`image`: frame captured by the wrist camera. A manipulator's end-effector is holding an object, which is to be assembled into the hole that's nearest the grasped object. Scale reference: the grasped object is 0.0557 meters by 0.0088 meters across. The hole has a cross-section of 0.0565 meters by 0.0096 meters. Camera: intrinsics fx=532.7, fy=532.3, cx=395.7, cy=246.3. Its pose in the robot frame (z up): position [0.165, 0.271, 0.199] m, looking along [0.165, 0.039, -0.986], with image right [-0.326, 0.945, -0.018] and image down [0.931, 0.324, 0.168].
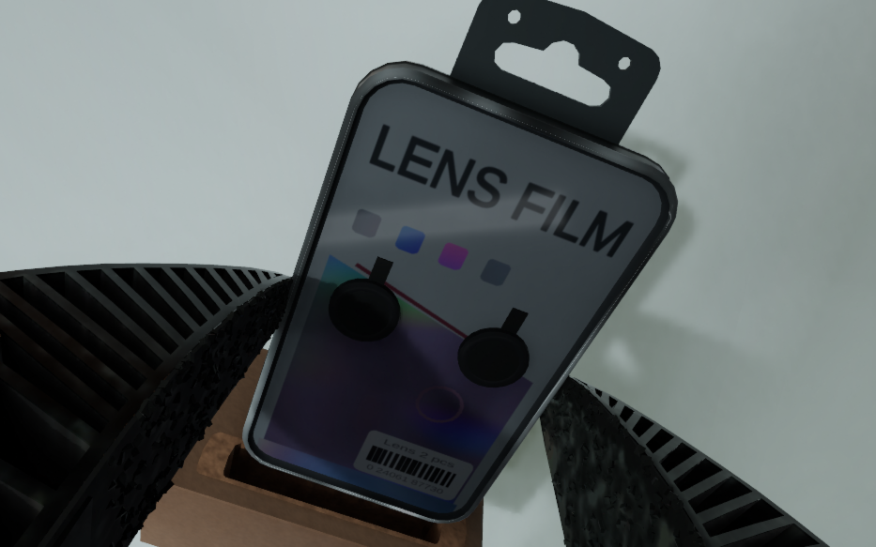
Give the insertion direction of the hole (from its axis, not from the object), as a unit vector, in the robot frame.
[0.90, 0.00, -0.44]

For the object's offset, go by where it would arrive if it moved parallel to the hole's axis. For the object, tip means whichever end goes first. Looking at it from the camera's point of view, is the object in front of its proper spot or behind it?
front

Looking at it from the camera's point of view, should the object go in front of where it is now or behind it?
behind

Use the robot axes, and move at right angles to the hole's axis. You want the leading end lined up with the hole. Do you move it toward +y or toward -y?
-y

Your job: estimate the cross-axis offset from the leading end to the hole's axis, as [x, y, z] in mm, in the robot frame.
[-1.2, -1.8, -2.4]

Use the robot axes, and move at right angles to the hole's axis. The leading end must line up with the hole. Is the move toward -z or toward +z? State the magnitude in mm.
2.4 mm -z

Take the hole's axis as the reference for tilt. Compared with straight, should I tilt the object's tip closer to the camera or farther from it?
Farther from the camera.

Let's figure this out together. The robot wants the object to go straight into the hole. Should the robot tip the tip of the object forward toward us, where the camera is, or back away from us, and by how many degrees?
Back away from us, 9 degrees.

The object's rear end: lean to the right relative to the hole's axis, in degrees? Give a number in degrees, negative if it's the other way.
+1

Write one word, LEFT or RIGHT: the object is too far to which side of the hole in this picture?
RIGHT

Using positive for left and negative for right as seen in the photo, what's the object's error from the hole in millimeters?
-2.2 mm

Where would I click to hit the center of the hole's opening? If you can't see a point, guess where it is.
(335,492)

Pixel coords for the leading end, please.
(351,481)

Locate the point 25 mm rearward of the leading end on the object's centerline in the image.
(387,409)

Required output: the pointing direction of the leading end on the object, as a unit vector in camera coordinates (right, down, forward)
[-0.35, 0.82, 0.45]

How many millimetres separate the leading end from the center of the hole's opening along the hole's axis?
11.3 mm

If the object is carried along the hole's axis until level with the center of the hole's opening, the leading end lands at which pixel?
(340,504)
